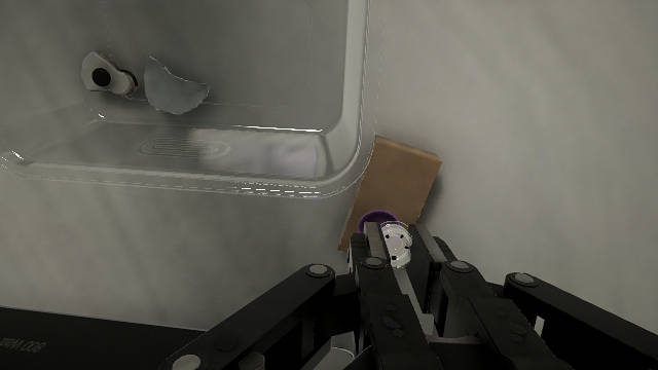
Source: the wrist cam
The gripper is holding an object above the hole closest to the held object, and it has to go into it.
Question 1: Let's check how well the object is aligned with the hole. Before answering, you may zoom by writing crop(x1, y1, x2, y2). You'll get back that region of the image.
crop(330, 170, 450, 290)
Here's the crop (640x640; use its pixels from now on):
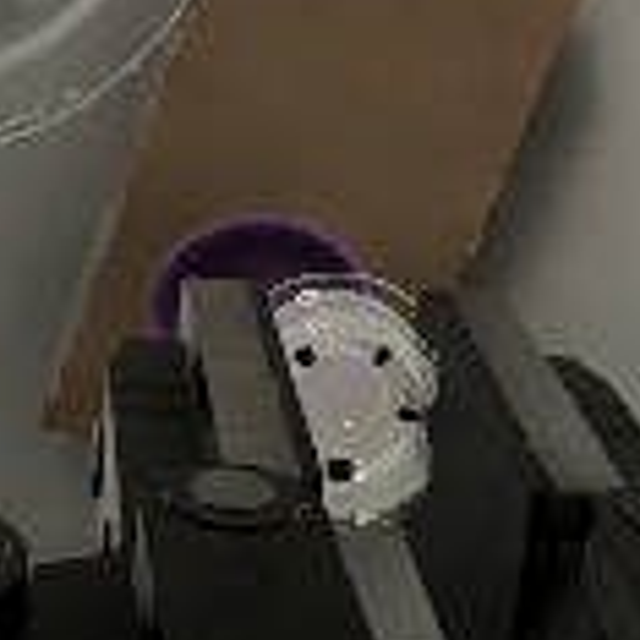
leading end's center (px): x=333, y=375
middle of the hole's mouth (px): x=259, y=321
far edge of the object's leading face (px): x=346, y=480
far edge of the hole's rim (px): x=271, y=417
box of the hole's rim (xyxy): [152, 222, 367, 417]
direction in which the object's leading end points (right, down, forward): [0.09, -0.19, 0.98]
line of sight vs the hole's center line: 25°
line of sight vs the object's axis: 20°
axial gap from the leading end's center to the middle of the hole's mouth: 2.45 cm
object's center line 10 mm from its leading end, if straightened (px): x=342, y=430
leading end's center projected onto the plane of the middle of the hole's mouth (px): x=315, y=265
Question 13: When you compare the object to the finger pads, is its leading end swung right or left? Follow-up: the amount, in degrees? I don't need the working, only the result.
5° right
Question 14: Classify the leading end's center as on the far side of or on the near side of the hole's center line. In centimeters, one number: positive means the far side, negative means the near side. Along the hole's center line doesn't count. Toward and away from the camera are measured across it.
-0.54
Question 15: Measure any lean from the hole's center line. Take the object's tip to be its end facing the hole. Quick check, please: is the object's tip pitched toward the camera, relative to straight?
No
